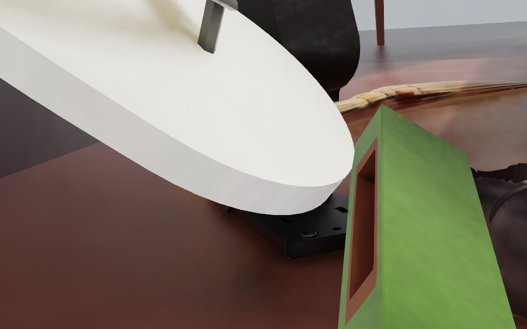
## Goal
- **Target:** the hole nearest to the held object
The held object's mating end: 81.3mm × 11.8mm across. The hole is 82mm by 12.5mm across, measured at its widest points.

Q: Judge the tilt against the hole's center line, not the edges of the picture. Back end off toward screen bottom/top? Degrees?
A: Toward screen top, 3.3°
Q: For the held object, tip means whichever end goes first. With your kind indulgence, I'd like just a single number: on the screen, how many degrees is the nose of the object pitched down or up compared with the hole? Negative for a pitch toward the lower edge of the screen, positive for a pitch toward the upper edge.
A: -3.3°
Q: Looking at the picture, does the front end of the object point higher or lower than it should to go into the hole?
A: lower
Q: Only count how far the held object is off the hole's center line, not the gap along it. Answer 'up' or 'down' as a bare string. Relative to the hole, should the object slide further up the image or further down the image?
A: down
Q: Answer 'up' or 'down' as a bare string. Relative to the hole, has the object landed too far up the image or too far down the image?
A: up
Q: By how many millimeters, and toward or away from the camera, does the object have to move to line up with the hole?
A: 4.8 mm toward the camera.
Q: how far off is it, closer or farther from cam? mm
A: farther, 4.8 mm
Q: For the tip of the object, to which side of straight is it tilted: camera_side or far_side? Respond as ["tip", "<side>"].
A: ["tip", "far_side"]
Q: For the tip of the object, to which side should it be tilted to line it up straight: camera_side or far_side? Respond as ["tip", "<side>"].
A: ["tip", "camera_side"]
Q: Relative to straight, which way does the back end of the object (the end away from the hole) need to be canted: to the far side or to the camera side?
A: Far side
